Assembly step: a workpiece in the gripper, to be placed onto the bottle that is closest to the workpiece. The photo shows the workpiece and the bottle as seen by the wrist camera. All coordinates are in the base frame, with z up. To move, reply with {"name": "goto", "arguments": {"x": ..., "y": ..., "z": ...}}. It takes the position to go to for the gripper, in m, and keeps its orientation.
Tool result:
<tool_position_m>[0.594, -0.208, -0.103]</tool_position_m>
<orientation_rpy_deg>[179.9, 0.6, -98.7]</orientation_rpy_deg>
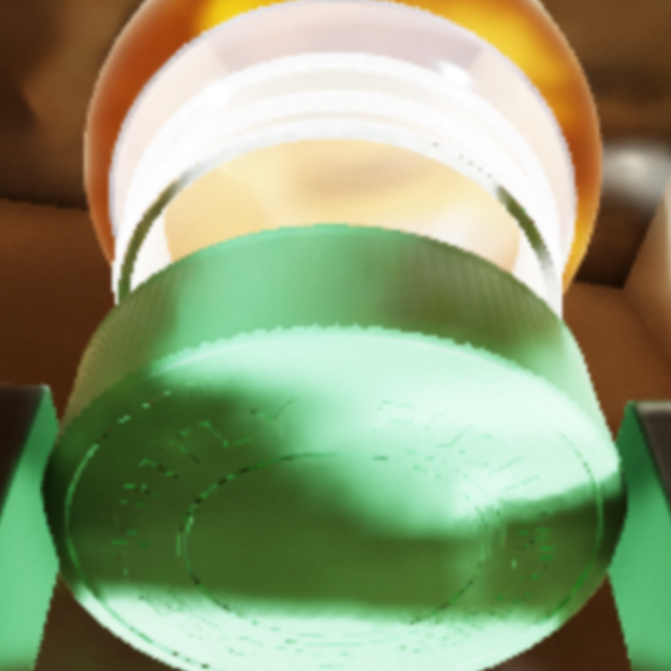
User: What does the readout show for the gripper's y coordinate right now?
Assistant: -0.208
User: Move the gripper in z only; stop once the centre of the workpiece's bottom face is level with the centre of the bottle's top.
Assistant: {"name": "goto", "arguments": {"x": 0.594, "y": -0.208, "z": -0.114}}
